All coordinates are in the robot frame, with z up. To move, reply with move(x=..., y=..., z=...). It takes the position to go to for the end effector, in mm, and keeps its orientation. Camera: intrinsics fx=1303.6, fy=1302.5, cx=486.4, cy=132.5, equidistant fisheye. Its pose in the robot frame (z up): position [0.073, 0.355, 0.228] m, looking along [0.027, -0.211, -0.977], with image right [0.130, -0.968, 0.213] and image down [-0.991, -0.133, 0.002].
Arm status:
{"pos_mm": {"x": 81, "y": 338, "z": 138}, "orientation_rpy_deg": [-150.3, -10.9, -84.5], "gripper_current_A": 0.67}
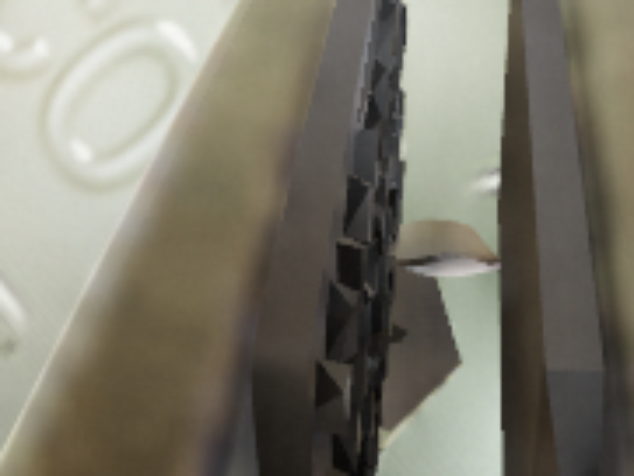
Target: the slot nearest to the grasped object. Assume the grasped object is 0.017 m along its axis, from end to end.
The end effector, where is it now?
{"x": 81, "y": 338, "z": 138}

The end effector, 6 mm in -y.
move(x=81, y=332, z=138)

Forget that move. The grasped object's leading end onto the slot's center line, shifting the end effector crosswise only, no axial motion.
move(x=78, y=340, z=140)

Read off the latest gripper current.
0.67 A
